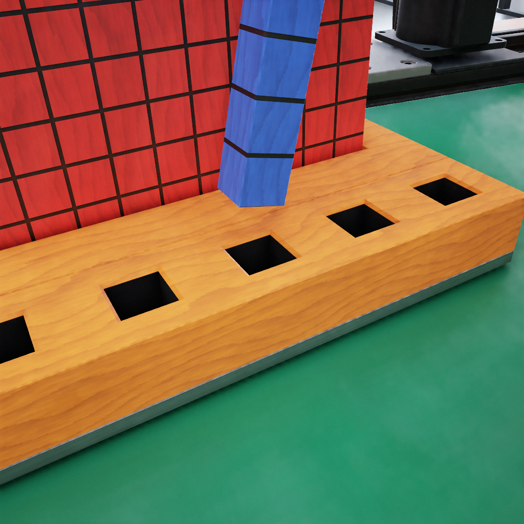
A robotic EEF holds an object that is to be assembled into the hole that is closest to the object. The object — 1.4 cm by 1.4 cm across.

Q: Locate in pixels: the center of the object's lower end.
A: (250, 197)
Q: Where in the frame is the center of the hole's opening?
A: (260, 251)
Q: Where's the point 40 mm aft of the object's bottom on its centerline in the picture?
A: (276, 42)
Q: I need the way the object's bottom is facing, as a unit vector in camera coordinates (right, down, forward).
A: [-0.16, 0.88, 0.44]
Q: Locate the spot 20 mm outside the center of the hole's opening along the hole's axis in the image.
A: (258, 188)
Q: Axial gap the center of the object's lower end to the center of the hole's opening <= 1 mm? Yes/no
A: no
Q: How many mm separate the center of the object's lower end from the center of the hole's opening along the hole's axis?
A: 16 mm
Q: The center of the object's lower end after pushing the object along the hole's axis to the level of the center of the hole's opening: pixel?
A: (252, 246)
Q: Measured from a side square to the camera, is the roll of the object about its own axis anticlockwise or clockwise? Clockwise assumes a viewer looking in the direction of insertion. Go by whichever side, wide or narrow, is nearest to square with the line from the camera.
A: anticlockwise
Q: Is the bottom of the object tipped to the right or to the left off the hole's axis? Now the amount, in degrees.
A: left, 11°
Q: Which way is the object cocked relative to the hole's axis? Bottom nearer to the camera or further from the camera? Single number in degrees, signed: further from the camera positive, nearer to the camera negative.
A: -8
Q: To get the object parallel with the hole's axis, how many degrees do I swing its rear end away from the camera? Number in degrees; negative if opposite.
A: -8
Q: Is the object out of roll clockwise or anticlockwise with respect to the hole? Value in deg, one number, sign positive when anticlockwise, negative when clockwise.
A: -2
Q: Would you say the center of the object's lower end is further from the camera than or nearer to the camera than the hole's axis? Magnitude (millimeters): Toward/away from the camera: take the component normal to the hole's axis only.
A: further, 3 mm
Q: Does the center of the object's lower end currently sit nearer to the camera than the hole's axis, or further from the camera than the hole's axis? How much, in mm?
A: further, 3 mm
